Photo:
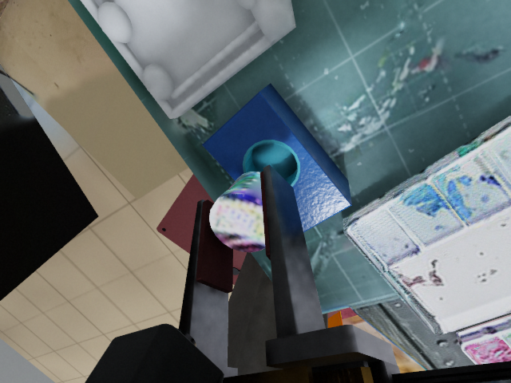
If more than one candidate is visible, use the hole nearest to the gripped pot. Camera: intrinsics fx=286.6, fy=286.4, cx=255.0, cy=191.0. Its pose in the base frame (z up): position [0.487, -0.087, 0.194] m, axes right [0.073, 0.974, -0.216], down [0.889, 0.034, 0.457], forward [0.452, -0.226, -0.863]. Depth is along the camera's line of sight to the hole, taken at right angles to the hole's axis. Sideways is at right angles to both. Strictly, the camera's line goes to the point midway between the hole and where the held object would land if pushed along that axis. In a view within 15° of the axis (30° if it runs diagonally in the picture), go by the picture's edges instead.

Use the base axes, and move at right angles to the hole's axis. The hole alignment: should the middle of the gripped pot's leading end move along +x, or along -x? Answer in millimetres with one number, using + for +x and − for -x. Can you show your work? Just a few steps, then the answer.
Move right ≈ 1.1 mm, along [0.42, 0.91, 0.00]
Move farther from the camera ≈ -9.9 mm, along [0.91, -0.42, 0.00]
x: 1.1 × 0.42 + -9.9 × 0.91 = -8.5 mm
So: -8.5
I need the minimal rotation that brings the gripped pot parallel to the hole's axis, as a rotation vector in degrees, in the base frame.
[-1, -1, 0]
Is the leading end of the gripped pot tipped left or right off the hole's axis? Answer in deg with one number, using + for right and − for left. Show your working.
Leading end at (256, 194)
30 mm back along its center line: (242, 224)
If it were straight, that would be at (243, 224)
The difference has a component of 0.7 px left
At about 2.14 px/mm, that's 0.7 / 2.14 = 0.3 mm
Its rear end leans asin(0.3 / 30) = 1° that way, so its leading end points right
So: 1
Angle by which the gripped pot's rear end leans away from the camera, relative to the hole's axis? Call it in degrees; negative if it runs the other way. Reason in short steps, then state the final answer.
If it were straight, the gripped pot would be seen about 31° from end-on
It's seen about 32° from end-on
Its rear end leans 32 - 31 = 1° farther from the camera, so its leading end points closer to the camera
So: 1
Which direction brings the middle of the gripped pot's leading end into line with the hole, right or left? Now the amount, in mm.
1.1 mm right
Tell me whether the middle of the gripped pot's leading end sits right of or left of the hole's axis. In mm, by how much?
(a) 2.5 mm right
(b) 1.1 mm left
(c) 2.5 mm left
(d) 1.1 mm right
b
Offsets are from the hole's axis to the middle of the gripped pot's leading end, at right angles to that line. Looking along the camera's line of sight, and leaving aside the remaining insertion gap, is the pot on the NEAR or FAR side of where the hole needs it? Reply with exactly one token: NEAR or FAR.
FAR
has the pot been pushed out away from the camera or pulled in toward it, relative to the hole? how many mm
pushed out away from the camera, 9.9 mm
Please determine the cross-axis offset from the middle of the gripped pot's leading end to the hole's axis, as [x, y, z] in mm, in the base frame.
[-8.5, 5.2, 0.0]
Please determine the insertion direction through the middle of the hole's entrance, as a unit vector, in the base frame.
[0.00, 0.00, -1.00]
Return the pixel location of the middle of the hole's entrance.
(270, 167)
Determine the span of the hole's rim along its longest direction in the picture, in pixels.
53
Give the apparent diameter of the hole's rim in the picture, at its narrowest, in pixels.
48
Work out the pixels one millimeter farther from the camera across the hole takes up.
1.5
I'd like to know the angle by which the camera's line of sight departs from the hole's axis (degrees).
25
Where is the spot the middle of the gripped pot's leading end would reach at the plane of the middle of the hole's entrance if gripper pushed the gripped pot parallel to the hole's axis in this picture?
(263, 180)
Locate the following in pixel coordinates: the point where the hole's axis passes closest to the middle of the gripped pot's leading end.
(265, 180)
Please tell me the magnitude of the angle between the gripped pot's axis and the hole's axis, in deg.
1
